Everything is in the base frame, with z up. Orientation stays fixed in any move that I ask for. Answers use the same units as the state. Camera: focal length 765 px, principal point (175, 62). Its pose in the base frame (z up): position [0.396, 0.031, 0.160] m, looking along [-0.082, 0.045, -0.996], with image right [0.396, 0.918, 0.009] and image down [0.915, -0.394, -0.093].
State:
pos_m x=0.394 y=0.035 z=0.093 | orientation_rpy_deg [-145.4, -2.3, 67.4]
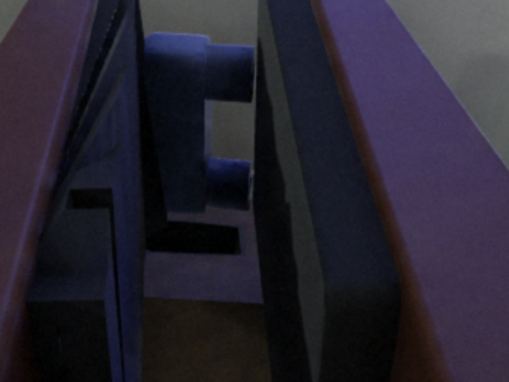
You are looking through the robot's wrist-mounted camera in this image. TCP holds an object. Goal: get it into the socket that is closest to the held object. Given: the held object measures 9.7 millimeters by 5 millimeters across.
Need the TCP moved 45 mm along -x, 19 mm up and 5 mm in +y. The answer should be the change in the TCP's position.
x=-0.045 y=0.005 z=0.019
